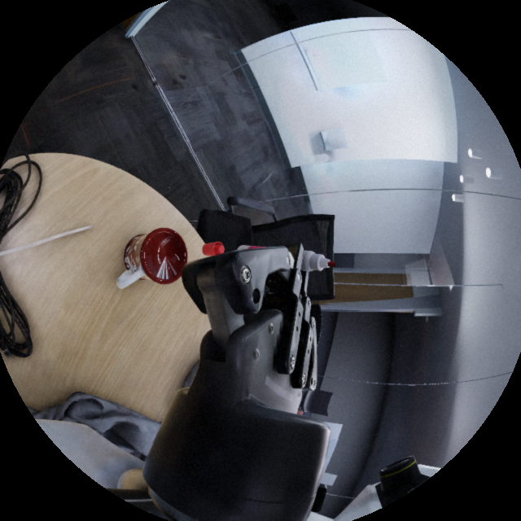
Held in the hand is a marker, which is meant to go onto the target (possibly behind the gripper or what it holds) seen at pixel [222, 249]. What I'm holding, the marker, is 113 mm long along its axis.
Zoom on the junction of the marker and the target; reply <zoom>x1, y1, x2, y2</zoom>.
<zoom>180, 210, 280, 310</zoom>
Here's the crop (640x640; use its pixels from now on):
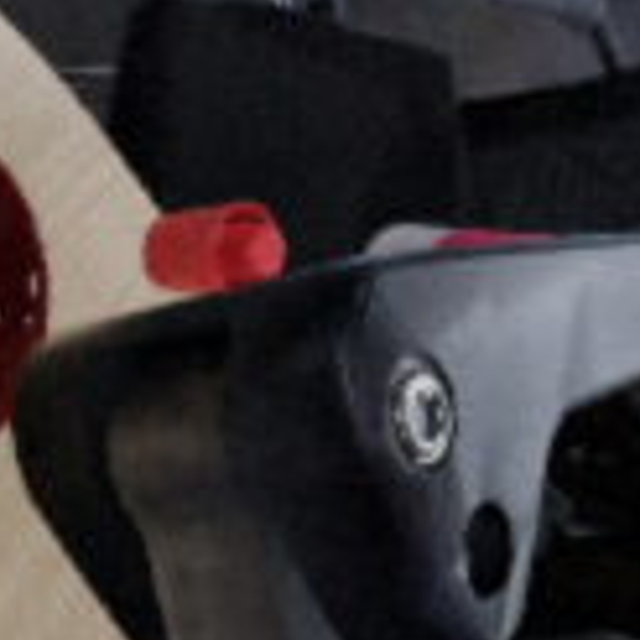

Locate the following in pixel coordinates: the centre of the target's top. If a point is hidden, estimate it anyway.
(269,250)

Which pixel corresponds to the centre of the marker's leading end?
(398,276)

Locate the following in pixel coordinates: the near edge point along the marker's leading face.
(356,277)

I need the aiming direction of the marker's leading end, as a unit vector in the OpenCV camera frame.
[-0.68, -0.10, 0.72]

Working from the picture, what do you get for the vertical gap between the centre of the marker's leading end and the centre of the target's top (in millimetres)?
26

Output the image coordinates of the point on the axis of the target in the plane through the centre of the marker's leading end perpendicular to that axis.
(377,244)

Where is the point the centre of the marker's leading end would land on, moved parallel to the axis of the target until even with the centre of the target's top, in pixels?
(290,279)

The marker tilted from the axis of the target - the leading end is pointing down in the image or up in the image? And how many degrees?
5° up

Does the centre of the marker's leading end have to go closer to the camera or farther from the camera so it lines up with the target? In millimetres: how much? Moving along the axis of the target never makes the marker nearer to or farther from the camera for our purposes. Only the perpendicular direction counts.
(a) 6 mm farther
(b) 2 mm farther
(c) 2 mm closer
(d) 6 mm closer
d

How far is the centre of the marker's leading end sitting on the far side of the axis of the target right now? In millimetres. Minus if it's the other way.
+6

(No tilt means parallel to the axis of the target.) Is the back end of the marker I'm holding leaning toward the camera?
Yes.

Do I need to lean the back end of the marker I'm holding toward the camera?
No.

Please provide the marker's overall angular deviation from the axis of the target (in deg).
17
